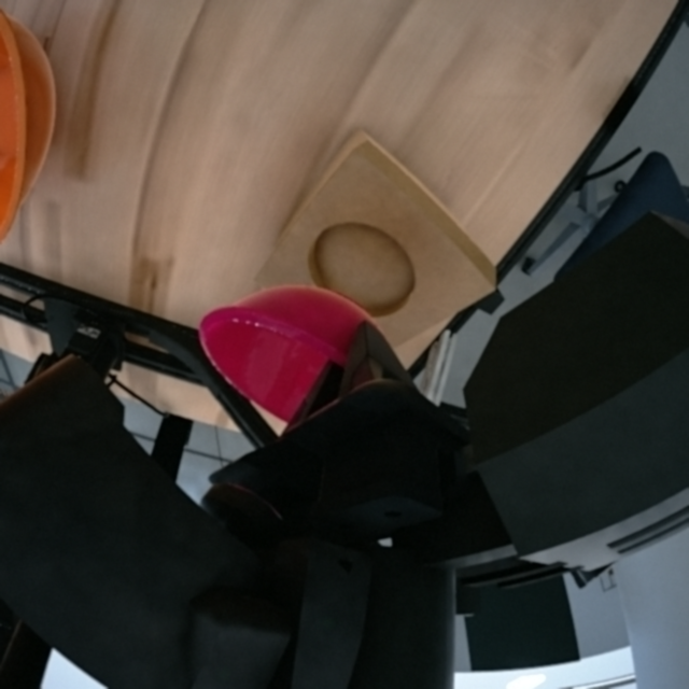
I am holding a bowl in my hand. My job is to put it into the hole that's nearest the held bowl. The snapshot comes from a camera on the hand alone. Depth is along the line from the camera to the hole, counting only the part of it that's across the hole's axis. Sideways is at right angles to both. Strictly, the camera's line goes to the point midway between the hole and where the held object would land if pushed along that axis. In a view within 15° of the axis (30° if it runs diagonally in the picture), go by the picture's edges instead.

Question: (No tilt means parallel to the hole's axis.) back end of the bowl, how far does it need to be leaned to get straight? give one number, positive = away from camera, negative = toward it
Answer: -8.4°

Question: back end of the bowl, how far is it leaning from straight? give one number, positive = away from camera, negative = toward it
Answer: +8.4°

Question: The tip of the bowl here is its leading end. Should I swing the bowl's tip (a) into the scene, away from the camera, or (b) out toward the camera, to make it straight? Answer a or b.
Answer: a

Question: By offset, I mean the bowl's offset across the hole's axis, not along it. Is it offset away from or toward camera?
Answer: Away

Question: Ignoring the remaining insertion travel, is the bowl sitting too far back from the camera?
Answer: Yes.
